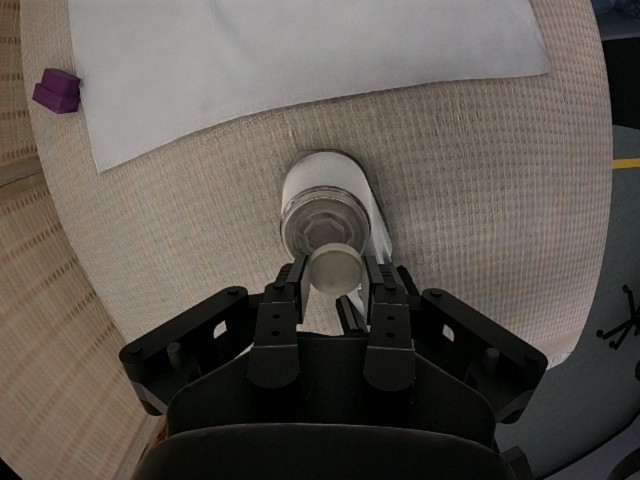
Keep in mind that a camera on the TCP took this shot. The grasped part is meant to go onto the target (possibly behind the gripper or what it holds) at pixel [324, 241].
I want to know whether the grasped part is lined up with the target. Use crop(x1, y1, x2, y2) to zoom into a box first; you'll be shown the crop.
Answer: crop(280, 190, 410, 320)
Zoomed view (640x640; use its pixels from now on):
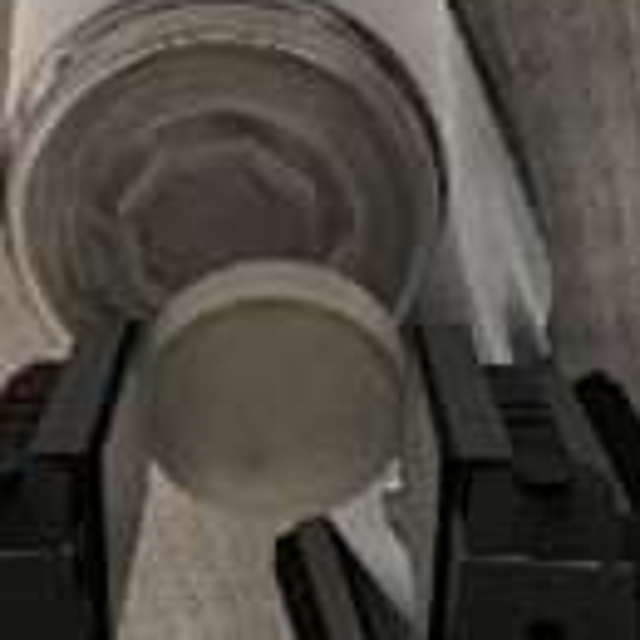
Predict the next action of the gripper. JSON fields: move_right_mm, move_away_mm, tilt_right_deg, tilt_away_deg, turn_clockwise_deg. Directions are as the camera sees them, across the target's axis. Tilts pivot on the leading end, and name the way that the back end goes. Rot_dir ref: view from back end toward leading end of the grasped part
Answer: {"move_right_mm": -6.4, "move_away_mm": -13.4, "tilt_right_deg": 1, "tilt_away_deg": -3, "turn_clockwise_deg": 0}
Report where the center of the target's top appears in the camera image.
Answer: (219,252)
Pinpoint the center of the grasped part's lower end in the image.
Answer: (274,376)
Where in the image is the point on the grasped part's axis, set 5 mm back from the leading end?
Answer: (273,400)
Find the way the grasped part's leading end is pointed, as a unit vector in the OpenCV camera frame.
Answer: [0.05, -0.45, 0.89]
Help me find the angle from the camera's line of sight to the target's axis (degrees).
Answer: 24 deg
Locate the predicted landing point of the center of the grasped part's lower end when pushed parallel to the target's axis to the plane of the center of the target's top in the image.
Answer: (273,356)
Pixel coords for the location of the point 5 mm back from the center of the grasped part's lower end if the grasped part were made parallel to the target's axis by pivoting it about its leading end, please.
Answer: (274,398)
